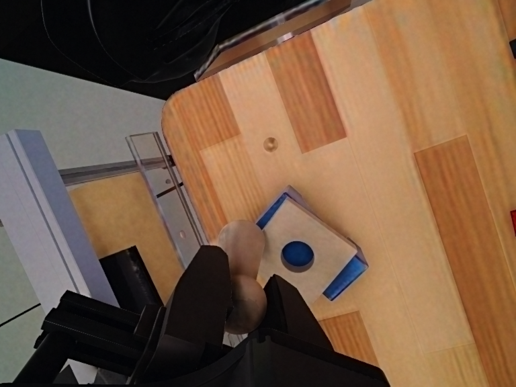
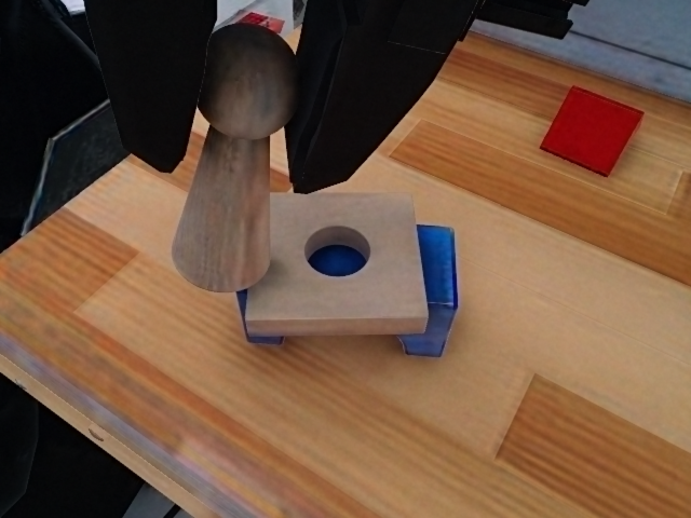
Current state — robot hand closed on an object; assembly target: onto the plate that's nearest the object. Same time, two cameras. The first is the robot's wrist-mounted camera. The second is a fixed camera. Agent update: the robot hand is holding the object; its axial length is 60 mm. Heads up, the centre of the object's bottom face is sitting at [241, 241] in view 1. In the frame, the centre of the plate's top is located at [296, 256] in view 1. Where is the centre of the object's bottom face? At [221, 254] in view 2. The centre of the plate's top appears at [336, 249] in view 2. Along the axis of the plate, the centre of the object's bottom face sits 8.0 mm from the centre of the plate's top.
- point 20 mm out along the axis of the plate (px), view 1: [294, 272]
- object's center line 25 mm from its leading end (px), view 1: [240, 266]
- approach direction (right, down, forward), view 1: [0.17, -0.17, 0.97]
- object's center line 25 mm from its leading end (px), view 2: [232, 182]
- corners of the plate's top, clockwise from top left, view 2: [256, 191], [413, 191], [429, 317], [243, 318]
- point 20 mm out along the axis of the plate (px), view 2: [336, 196]
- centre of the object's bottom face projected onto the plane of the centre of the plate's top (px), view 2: [226, 273]
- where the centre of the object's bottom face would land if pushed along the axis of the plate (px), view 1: [244, 236]
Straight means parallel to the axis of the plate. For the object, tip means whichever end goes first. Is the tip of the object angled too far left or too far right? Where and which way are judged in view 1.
Too far left
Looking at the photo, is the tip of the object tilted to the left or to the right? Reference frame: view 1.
To the left.
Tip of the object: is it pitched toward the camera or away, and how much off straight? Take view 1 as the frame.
Toward, 3°
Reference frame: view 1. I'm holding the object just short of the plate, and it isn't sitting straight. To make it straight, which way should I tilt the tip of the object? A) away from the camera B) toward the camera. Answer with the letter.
A
